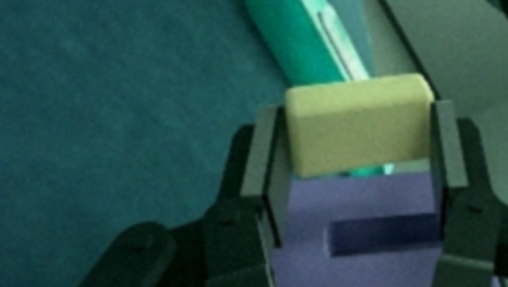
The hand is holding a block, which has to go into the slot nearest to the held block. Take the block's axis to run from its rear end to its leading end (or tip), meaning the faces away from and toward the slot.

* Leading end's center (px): (361, 158)
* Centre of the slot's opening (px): (390, 233)
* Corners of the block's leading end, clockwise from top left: (292, 155), (419, 136), (431, 160), (296, 182)
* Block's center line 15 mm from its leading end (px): (358, 117)
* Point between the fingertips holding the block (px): (360, 136)
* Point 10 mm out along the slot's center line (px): (389, 211)
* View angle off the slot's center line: 46 deg
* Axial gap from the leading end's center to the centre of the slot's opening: 28 mm
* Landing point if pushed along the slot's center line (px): (368, 223)
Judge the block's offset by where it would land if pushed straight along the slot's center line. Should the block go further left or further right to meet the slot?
right
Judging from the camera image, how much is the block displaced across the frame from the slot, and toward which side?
7 mm toward the left
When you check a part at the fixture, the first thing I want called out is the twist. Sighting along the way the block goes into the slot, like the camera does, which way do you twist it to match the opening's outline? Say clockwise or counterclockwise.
clockwise
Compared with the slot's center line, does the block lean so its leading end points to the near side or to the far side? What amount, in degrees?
2 deg to the near side
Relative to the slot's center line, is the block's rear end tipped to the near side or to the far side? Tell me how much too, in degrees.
2 deg to the far side
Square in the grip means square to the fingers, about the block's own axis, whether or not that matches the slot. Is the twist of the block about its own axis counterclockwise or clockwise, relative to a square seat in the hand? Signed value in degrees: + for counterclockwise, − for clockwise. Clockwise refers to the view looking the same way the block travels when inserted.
11
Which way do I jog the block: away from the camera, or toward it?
toward
